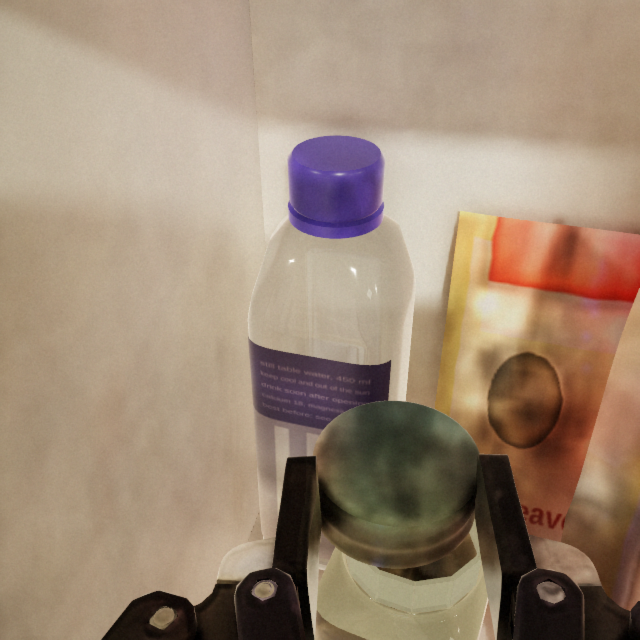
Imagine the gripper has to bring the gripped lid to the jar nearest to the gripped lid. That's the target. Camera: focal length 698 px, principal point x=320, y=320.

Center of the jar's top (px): x=415, y=521
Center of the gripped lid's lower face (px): x=392, y=497
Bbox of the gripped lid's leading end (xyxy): [311, 438, 475, 569]
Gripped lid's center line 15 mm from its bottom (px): x=395, y=458
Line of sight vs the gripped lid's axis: 40.9°
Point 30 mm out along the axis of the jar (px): x=423, y=444
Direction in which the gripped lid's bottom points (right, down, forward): [0.02, 0.82, 0.57]
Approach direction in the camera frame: [0.01, 0.80, 0.59]
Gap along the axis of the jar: 6.5 mm
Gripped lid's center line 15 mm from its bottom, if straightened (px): x=395, y=459
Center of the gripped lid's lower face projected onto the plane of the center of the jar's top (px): x=391, y=512
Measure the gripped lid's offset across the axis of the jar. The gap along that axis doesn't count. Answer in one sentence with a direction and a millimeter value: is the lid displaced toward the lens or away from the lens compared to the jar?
It is displaced 2.0 mm away from the lens.
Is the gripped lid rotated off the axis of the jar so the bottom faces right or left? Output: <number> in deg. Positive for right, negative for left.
0.6
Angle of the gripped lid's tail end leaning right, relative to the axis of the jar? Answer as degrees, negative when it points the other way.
-0.6
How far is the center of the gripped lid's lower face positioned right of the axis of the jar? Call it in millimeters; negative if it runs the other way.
-6.6
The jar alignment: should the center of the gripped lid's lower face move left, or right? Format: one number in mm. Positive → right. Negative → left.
6.6
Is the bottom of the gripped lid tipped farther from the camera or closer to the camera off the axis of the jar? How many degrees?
Closer, 1.3°
